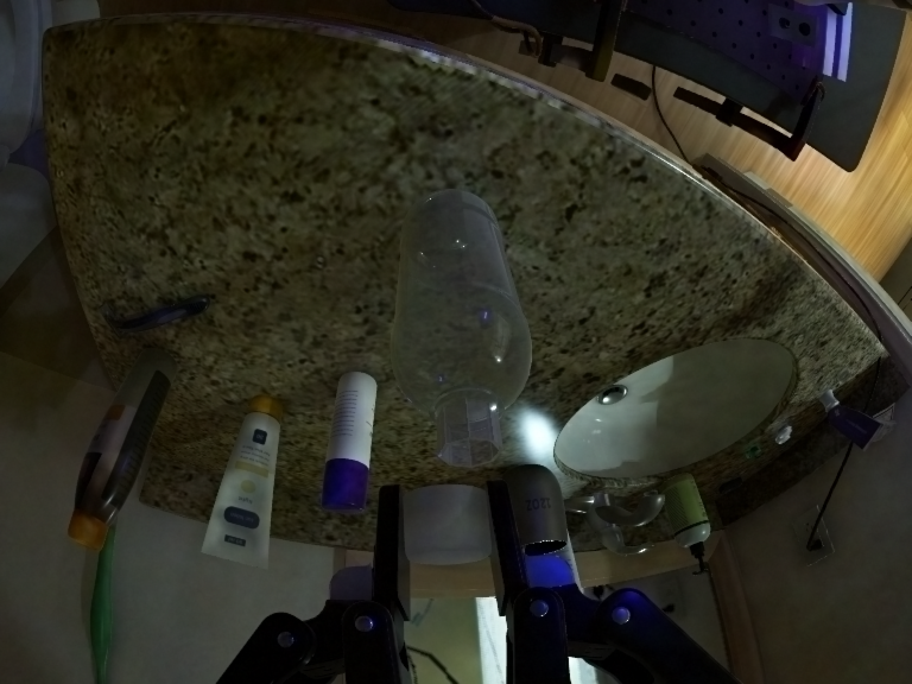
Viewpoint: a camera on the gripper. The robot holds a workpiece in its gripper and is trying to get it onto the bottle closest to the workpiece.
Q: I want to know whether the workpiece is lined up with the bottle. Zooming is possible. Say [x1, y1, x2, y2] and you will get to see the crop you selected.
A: [320, 410, 510, 600]
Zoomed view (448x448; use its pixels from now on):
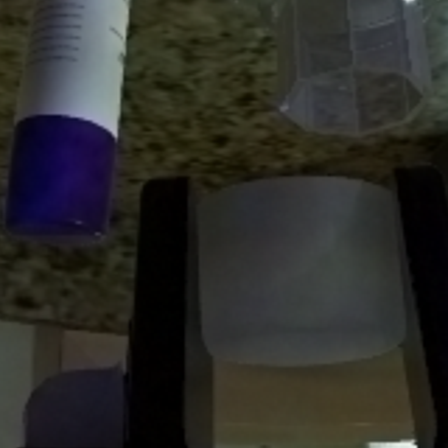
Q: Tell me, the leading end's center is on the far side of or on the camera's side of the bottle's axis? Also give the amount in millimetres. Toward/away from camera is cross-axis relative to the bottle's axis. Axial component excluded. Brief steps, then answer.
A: Leading end at (297, 213), bottle at (356, 103)
Gap along the axis ≈ 17.9 mm
Pushed straight on, it lands at (291, 99)
Its miss has a component of 8.6 px towards the camera
Scale that way ≈ 3.22 px/mm
Offset = 8.6 / 3.22 = 2.7 mm
Final answer: Camera's side, 2.7 mm
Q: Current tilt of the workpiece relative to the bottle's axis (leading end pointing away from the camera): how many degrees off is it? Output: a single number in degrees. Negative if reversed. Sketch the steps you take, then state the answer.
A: If it were straight, the workpiece would be seen about 68° from end-on
It's seen about 70° from end-on
Its rear end leans 70 - 68 = 2° away from the camera, so its leading end points towards the camera
Final answer: -2
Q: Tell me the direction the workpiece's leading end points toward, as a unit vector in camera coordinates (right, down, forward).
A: [-0.06, -0.73, 0.68]
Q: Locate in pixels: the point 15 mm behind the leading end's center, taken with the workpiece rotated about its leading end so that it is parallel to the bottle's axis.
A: (303, 317)
